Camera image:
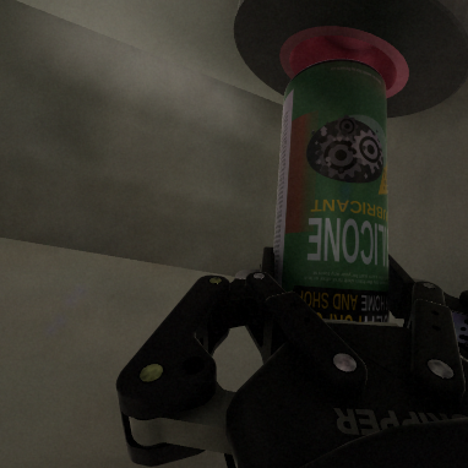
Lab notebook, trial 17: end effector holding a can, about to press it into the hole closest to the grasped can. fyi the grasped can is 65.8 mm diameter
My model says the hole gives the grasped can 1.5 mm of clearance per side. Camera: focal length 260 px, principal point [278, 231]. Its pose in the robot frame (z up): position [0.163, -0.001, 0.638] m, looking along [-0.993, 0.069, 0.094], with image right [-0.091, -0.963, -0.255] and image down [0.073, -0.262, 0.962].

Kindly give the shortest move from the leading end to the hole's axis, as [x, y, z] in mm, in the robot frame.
[4.0, -0.8, 0.0]
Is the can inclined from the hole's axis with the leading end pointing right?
no
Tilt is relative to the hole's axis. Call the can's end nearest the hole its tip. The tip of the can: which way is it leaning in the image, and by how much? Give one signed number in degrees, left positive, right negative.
12°
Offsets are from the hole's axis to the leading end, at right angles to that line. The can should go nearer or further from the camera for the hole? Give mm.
Nearer, 4.0 mm.
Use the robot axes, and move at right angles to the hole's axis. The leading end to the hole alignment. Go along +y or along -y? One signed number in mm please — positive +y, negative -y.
-0.8
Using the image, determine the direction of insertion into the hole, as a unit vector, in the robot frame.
[0.00, 0.00, -1.00]
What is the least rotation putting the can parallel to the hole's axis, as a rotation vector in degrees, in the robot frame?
[-12, -15, 0]
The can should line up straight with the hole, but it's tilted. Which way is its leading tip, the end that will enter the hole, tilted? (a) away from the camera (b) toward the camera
a
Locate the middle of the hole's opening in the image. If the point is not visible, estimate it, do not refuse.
[340, 72]
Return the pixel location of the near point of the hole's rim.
[350, 37]
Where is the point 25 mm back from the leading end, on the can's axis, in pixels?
[332, 130]
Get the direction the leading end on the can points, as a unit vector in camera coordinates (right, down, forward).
[0.06, -0.98, 0.18]
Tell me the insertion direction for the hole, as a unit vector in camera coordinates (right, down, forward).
[0.26, -0.96, -0.09]
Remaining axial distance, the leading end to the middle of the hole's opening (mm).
13.8 mm
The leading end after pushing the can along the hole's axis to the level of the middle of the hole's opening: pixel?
[338, 75]
